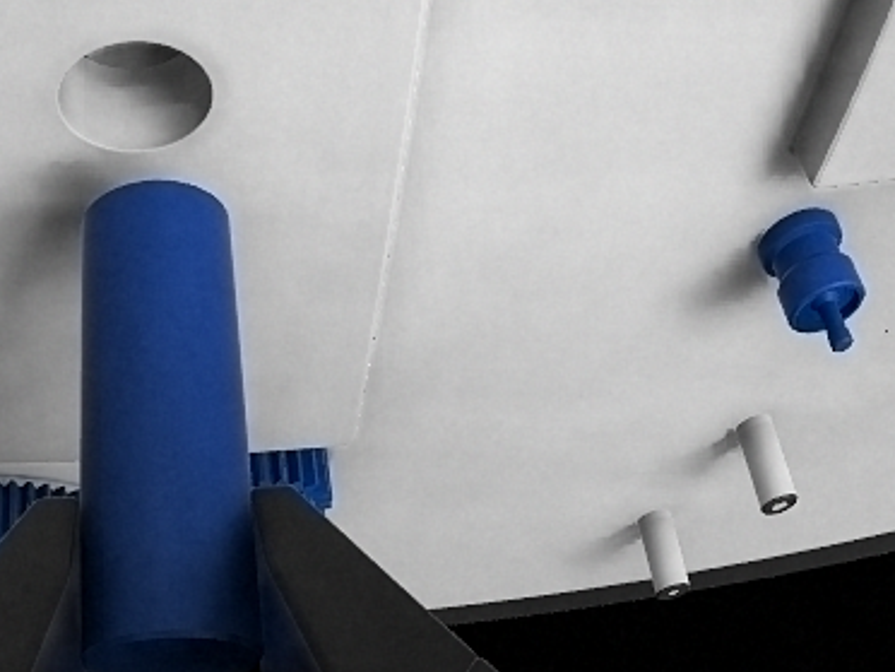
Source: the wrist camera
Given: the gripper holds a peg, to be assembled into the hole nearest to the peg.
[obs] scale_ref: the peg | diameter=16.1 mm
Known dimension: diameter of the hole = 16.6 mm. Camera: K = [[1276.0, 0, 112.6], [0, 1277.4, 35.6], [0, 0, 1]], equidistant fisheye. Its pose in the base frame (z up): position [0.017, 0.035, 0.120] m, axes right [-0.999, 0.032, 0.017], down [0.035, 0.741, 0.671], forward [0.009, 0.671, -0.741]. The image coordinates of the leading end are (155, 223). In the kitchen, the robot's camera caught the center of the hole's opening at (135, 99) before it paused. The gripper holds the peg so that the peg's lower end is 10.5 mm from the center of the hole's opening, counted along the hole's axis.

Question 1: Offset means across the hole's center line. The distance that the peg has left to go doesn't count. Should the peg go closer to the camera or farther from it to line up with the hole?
Closer
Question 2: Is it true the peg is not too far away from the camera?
No
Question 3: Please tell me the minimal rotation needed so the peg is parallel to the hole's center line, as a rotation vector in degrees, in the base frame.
[2, 0, 0]
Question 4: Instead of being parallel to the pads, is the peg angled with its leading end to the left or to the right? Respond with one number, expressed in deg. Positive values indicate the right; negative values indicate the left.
+0.9
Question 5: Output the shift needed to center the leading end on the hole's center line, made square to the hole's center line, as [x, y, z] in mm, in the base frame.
[1.7, -8.7, 0.0]
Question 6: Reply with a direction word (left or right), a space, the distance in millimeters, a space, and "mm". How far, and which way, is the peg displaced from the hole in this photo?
right 1.6 mm
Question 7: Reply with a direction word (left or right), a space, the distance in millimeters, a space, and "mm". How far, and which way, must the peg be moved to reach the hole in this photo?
left 1.6 mm
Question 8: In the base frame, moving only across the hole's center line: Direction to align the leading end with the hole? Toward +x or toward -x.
+x
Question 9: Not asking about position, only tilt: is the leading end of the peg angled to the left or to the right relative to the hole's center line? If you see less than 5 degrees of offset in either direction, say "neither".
neither
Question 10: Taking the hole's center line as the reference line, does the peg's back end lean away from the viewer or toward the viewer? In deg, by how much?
Away, 1.8 degrees
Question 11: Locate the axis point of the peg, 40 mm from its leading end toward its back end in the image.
(168, 566)
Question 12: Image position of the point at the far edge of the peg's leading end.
(157, 266)
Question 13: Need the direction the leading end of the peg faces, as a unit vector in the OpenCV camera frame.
[-0.01, -0.69, 0.72]
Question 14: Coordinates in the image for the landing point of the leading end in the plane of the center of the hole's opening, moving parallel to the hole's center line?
(151, 152)
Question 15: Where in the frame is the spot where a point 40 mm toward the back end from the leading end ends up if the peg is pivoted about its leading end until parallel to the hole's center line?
(171, 561)
